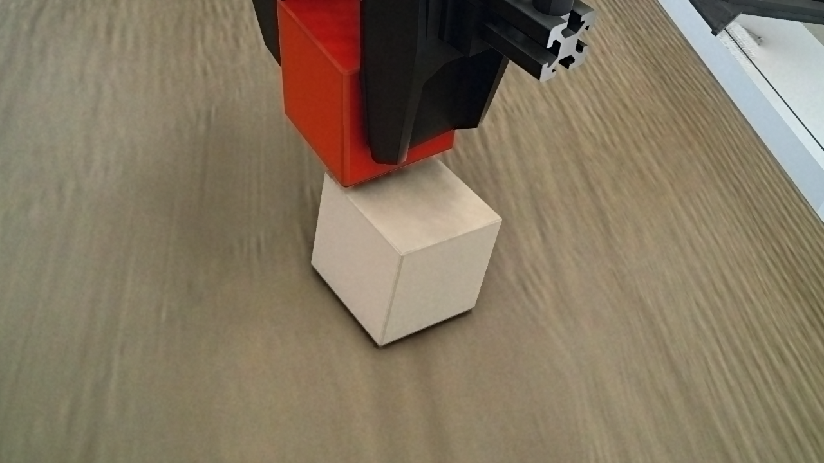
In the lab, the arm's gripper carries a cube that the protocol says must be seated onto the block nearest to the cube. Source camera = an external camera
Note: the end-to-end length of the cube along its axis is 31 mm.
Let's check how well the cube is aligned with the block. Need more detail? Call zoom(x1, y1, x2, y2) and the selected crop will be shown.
zoom(210, 0, 660, 450)
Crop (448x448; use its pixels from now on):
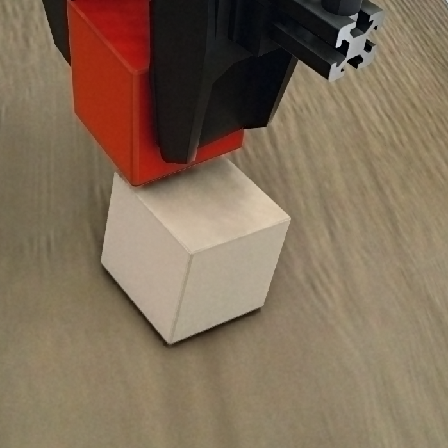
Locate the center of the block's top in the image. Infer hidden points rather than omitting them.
x=202, y=193
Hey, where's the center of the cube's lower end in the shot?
x=157, y=129
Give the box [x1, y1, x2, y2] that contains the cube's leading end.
[72, 77, 244, 190]
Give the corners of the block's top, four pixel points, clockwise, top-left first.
x=112, y=168, x=212, y=142, x=293, y=217, x=191, y=253
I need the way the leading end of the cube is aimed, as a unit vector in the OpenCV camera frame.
[-0.05, 0.68, 0.73]
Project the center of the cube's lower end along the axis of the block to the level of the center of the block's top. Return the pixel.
x=153, y=148
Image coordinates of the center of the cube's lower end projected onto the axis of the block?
x=207, y=174
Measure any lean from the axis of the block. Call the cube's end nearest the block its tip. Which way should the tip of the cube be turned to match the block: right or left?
Left
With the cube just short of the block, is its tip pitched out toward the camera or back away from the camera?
Back away from the camera
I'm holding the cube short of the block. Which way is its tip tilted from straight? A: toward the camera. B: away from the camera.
B
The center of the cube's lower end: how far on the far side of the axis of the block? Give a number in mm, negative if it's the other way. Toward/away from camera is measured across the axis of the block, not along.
12.8
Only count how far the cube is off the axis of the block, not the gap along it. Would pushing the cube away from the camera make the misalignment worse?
Yes
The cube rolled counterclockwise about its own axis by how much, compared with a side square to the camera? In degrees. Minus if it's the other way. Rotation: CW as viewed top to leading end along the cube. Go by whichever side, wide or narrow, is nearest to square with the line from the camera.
31
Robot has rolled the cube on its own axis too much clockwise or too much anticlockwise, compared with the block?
clockwise
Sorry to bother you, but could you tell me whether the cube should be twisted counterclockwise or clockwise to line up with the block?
Counterclockwise
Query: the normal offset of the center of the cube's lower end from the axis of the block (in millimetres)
18.3 mm
